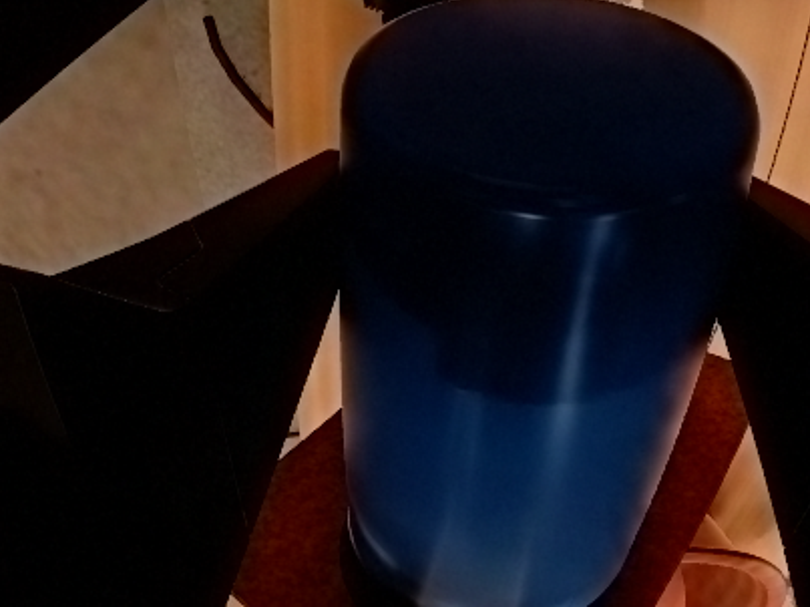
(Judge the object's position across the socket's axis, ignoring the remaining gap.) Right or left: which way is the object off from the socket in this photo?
It's off to the right.
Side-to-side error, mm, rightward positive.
2.8 mm
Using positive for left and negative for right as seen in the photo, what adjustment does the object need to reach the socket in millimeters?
+2.8 mm
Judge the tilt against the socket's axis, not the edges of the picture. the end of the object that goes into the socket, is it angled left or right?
left
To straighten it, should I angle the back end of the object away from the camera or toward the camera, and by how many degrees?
Away from the camera, 3 degrees
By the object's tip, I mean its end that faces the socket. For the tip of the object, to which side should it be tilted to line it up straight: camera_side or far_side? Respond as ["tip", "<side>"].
["tip", "camera_side"]
